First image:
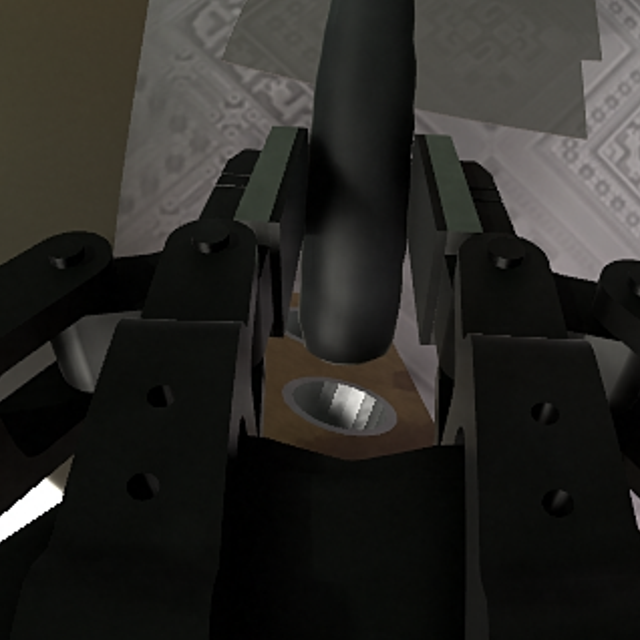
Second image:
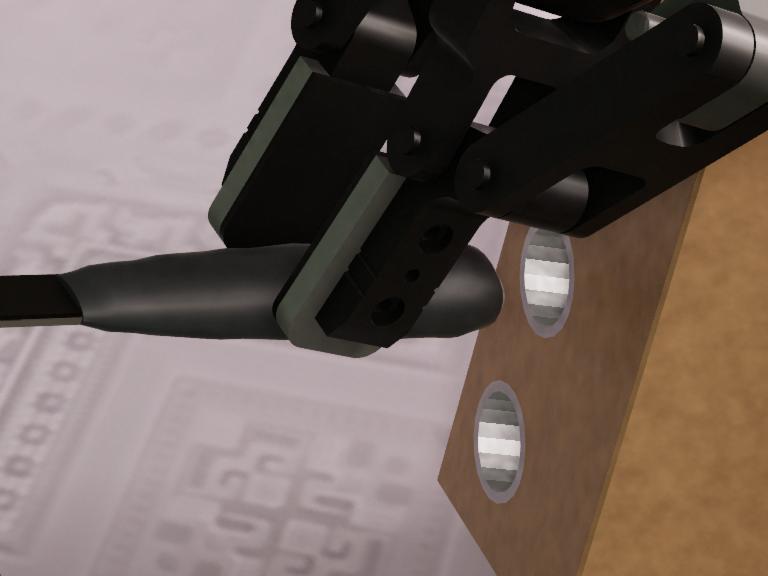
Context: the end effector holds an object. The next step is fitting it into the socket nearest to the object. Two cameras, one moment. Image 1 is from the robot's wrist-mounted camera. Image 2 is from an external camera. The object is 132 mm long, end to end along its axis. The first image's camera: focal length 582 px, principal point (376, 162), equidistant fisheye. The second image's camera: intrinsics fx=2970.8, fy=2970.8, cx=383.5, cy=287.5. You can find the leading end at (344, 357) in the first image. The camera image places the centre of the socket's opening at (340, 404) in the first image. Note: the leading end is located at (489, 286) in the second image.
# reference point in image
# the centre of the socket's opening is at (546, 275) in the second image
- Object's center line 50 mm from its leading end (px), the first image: (364, 140)
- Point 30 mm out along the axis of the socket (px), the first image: (381, 296)
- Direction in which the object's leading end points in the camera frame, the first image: [-0.10, 0.97, 0.21]
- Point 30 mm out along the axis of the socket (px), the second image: (397, 257)
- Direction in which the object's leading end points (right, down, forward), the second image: [0.86, -0.02, 0.51]
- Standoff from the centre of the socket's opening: 11.6 mm
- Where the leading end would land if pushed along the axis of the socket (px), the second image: (546, 293)
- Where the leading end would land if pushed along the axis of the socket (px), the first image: (330, 396)
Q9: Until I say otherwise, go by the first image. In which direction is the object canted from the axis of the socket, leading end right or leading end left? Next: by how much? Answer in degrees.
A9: Right, 12.6°
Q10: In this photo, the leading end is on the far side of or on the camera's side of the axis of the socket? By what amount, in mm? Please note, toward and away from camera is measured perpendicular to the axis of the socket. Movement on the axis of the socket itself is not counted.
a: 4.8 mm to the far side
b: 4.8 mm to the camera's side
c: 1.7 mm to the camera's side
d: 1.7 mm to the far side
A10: d
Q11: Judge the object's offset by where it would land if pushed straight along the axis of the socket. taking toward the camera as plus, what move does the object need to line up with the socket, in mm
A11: +1.7 mm
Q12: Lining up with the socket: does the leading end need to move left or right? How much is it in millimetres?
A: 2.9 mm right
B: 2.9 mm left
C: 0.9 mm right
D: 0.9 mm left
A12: A
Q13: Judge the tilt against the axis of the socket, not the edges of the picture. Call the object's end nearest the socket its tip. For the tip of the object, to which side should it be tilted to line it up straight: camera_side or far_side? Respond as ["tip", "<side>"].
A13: ["tip", "camera_side"]
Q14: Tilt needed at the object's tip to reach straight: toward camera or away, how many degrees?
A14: Toward, 2.5°
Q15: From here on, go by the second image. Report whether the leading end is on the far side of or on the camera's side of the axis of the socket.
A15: Camera's side
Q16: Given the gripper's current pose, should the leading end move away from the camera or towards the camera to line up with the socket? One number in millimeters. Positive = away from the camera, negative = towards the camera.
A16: 0.9
